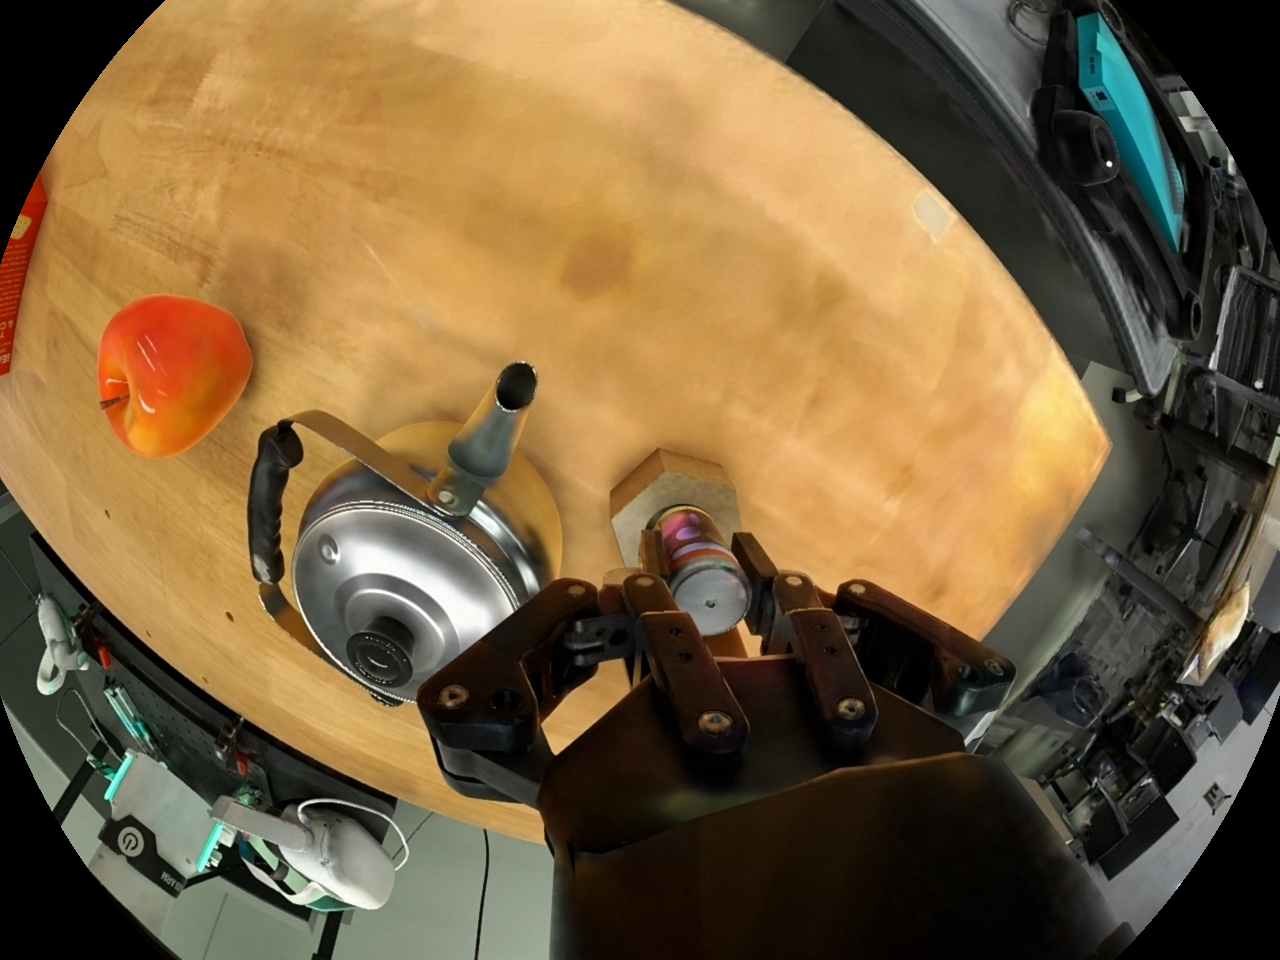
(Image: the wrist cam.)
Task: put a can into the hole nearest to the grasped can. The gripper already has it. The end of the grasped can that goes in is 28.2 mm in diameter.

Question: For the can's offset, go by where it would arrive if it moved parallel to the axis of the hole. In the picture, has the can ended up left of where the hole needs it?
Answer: No
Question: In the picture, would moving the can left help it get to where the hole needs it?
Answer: Yes
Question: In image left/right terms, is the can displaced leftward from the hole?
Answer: No
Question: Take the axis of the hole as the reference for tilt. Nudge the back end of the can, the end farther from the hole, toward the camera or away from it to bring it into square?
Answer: Away from it
